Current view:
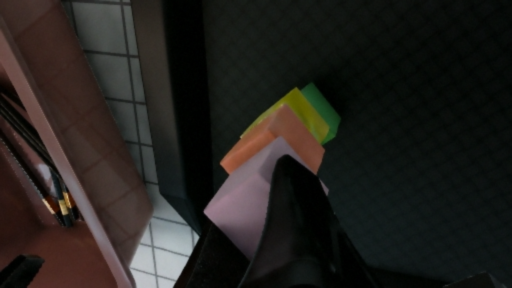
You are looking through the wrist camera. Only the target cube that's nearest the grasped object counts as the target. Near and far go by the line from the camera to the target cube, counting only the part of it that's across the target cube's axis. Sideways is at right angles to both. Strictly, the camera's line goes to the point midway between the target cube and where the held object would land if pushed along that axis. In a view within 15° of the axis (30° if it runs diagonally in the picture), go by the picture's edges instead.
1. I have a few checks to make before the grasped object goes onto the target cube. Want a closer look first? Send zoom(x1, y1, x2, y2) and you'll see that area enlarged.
zoom(200, 48, 440, 288)
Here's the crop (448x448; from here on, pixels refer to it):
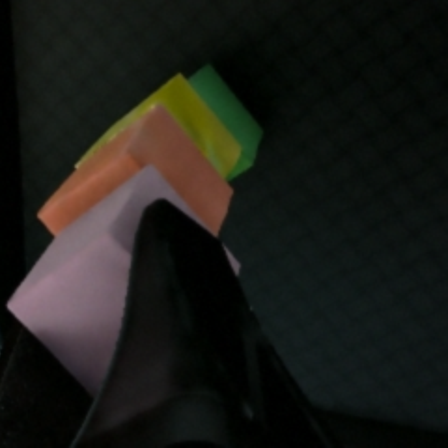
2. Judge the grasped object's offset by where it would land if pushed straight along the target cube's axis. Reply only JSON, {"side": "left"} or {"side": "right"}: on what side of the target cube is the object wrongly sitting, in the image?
{"side": "right"}
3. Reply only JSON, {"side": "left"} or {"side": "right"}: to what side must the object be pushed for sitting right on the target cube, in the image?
{"side": "left"}
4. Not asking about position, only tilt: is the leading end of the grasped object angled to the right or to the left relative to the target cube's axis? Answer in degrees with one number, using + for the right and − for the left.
-1
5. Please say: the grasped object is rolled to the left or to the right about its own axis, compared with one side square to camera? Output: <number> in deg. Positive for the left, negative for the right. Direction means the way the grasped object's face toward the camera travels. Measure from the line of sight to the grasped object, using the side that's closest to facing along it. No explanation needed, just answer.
-25
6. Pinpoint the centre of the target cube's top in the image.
(120, 233)
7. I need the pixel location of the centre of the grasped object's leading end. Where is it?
(146, 247)
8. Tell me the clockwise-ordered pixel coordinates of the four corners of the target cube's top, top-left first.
(33, 216), (124, 146), (214, 252), (117, 310)
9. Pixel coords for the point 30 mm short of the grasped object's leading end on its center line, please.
(112, 317)
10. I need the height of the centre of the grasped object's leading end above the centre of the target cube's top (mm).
2.6 mm
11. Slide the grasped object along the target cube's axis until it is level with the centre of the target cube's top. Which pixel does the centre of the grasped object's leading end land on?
(149, 242)
